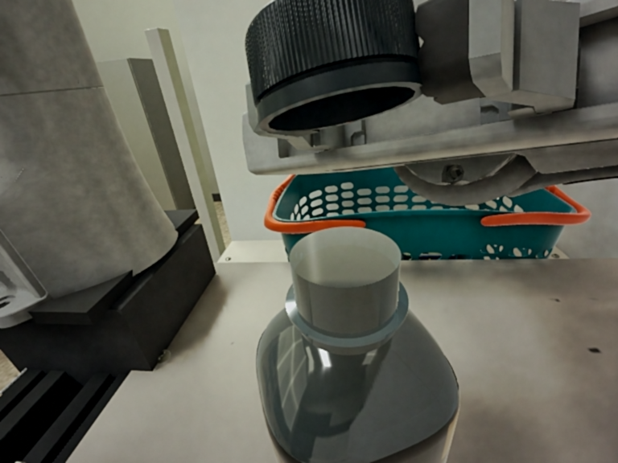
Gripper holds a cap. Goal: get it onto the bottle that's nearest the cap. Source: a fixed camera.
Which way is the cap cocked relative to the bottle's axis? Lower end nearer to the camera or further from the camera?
nearer
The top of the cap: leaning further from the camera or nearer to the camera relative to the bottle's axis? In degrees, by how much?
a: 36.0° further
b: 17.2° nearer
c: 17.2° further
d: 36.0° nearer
c
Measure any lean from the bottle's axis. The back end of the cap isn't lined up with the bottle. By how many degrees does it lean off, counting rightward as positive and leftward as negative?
-7.4°
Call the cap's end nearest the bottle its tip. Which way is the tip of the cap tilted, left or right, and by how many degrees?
Right, 7.4 degrees
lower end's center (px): (339, 113)
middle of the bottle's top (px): (343, 252)
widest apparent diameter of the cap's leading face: 170 px
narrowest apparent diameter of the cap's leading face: 33 px
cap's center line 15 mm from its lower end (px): (328, 46)
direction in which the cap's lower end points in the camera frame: [0.19, 0.97, 0.17]
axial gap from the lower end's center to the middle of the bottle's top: 38.6 mm
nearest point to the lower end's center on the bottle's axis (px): (337, 114)
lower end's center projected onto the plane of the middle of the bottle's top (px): (344, 249)
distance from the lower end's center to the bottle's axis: 1.8 mm
